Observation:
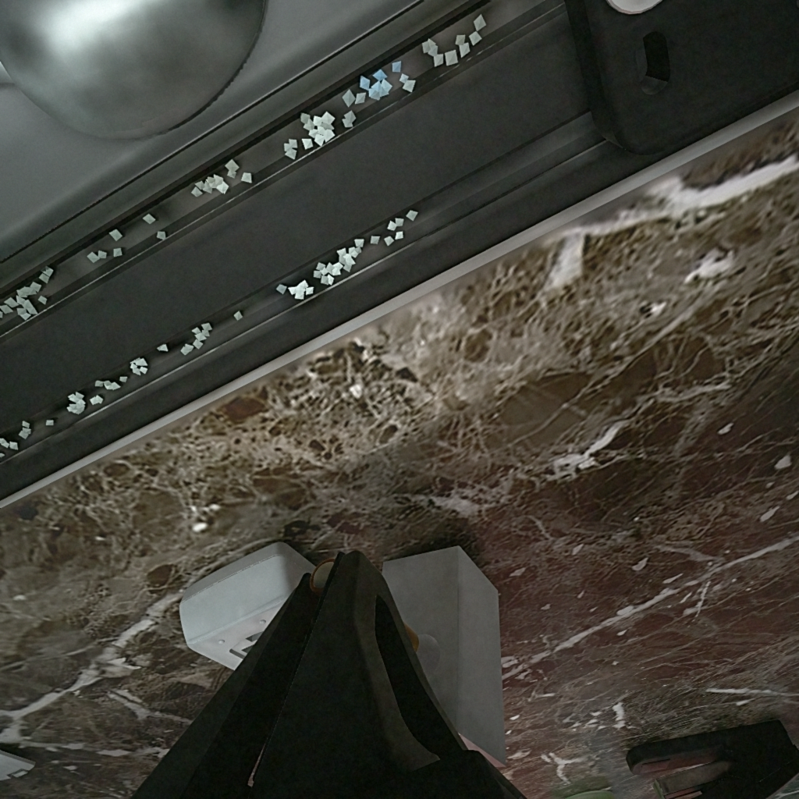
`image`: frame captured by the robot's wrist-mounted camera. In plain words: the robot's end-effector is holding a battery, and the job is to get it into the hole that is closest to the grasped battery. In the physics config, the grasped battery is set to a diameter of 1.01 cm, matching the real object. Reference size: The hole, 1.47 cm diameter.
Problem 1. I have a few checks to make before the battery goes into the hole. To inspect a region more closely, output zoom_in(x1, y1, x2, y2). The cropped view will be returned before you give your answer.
zoom_in(380, 620, 480, 720)
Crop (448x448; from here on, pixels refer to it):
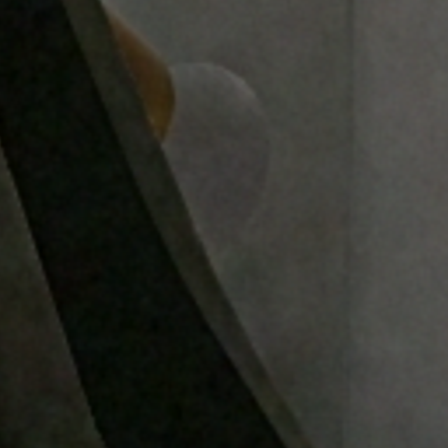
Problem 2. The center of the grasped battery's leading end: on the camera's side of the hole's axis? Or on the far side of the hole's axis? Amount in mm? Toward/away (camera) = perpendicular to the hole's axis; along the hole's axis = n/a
4.2 mm to the camera's side
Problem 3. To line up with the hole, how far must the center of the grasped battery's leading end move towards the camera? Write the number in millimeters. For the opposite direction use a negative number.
-4.2
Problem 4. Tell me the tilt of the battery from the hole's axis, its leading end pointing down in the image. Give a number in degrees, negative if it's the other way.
1.8
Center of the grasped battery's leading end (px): (122,125)
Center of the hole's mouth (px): (179,164)
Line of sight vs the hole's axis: 35.6 deg
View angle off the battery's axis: 39.8 deg
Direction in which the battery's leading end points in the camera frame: [0.51, 0.69, 0.52]
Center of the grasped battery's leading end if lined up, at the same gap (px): (85,88)
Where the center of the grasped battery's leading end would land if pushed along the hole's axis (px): (215,201)
